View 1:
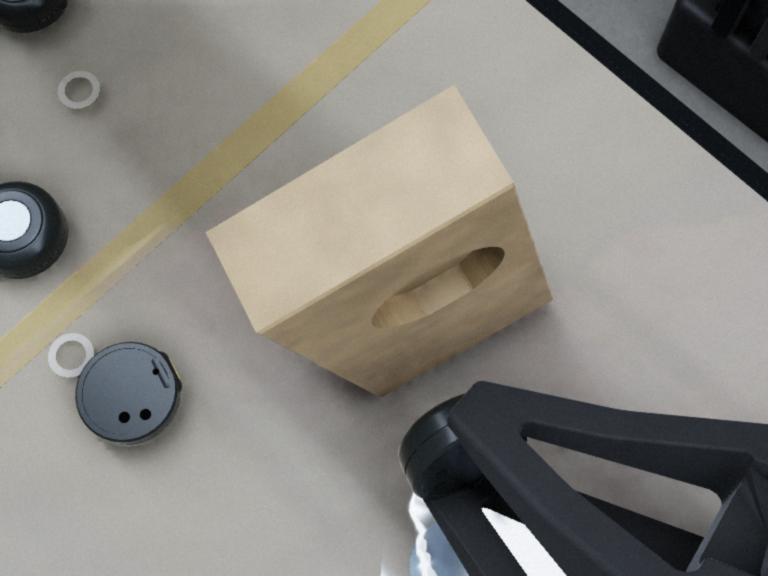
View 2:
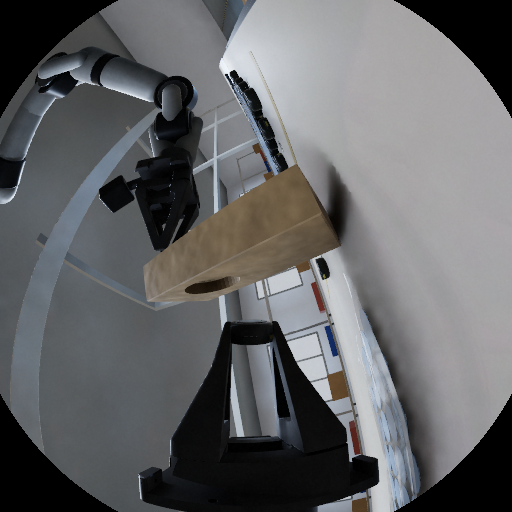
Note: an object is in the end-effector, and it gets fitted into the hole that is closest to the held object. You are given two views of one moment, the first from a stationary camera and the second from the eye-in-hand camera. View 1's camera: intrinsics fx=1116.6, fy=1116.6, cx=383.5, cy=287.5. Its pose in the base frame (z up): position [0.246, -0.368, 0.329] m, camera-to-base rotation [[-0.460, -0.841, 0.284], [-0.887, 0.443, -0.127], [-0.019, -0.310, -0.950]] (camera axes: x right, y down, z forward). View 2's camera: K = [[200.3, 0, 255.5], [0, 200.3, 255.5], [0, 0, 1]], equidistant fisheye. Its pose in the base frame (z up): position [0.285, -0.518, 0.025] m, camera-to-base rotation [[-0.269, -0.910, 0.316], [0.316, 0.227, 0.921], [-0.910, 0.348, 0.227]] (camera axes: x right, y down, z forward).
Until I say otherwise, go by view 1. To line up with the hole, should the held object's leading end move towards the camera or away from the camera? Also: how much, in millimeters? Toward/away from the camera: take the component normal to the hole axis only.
12 mm towards
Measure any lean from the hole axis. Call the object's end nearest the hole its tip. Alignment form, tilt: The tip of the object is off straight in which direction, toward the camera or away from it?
The tip is off straight by 15.7° away from the camera.
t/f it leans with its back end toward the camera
true
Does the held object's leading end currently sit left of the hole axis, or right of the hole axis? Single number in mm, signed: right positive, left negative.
-13
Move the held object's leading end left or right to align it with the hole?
right
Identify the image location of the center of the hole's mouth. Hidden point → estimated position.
[438, 289]
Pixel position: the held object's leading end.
[447, 420]
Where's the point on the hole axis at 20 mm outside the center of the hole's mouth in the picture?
[480, 363]
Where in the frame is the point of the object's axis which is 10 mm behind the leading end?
[467, 454]
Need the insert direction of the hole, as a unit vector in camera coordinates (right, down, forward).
[-0.46, -0.84, 0.28]
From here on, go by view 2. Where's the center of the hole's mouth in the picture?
[212, 285]
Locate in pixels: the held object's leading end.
[250, 320]
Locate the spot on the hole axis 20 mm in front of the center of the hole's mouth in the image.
[220, 317]
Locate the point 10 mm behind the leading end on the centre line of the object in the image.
[250, 336]
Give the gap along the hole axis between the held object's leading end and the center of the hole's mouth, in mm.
26
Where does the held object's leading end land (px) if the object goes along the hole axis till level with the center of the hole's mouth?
[239, 281]
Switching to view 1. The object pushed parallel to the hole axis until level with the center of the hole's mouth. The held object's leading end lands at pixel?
[396, 326]
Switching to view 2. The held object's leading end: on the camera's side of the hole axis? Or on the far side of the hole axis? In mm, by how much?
5 mm to the far side
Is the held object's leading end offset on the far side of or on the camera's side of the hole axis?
far side
